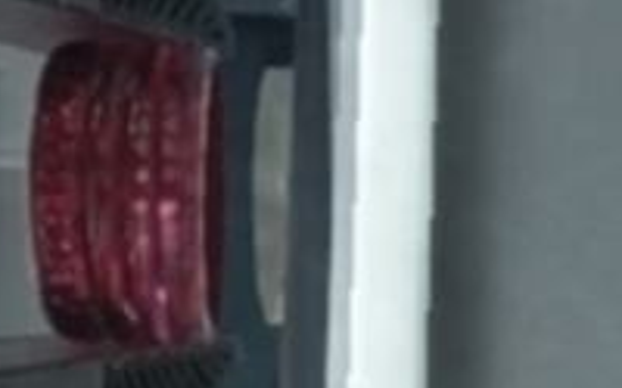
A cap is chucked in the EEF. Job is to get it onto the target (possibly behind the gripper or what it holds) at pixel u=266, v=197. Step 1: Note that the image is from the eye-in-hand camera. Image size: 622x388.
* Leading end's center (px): (217, 196)
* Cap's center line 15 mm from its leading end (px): (91, 193)
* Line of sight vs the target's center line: 83 deg
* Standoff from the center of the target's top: 6.2 mm
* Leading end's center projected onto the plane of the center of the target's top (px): (267, 196)
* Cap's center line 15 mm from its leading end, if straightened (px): (90, 194)
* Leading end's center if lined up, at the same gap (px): (216, 197)
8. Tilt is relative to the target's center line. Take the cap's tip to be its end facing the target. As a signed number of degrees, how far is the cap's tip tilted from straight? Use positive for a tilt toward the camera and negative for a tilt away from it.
+9°
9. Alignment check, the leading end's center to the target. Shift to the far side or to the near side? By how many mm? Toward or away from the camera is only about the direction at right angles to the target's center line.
Can't tell exactly from this view: somewhere between 7.0 mm to the near side and 8.0 mm to the far side. I'd look again from closer, or from another side.
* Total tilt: 9 deg
